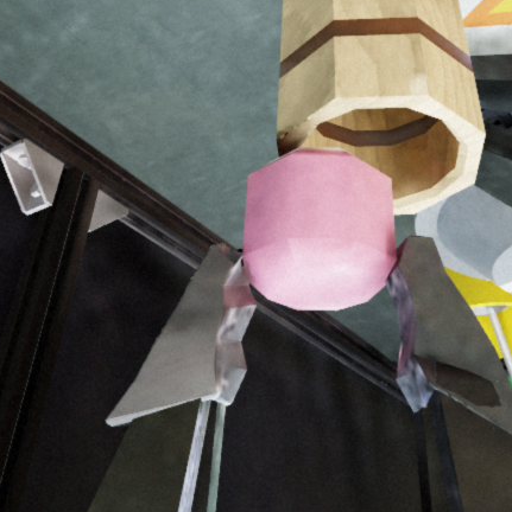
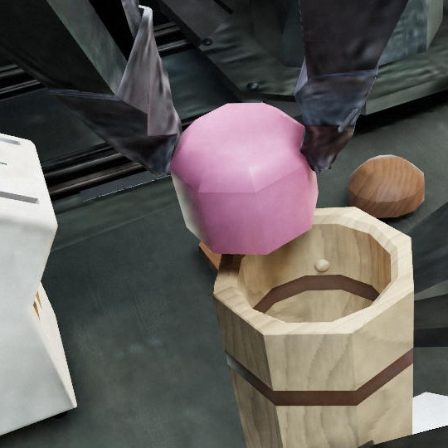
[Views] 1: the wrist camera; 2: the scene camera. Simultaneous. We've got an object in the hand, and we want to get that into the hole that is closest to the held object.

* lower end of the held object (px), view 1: [318, 170]
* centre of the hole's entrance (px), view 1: [378, 163]
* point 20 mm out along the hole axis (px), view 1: [385, 247]
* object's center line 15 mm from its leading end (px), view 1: [318, 241]
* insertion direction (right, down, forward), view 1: [0.01, -0.75, 0.66]
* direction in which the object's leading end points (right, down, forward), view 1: [0.02, -0.82, 0.58]
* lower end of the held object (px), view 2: [255, 225]
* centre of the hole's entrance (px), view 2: [312, 265]
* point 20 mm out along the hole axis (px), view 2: [305, 187]
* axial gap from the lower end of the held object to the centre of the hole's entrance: 6.3 mm
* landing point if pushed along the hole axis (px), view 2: [259, 248]
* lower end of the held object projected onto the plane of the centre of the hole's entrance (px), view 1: [318, 145]
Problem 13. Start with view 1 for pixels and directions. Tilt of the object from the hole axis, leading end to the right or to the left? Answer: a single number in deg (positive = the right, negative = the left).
+1
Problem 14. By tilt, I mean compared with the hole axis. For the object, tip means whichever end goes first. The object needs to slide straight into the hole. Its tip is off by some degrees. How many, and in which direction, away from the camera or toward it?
6 degrees, toward the camera.
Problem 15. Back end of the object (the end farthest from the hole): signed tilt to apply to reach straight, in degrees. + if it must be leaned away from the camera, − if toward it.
-6°
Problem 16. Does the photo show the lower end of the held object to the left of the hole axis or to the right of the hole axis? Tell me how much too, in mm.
12.3 mm left
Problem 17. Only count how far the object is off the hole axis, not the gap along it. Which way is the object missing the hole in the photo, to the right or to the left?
It's missing it to the left.
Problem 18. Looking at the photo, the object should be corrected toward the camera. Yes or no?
No
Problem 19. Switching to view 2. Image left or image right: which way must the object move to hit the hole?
Image right
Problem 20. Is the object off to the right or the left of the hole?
It's off to the left.
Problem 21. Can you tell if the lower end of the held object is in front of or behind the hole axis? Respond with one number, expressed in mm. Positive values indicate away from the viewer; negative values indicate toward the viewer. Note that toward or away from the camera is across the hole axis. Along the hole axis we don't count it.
+8.6
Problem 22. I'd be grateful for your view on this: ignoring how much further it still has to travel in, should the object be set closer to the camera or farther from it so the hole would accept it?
closer
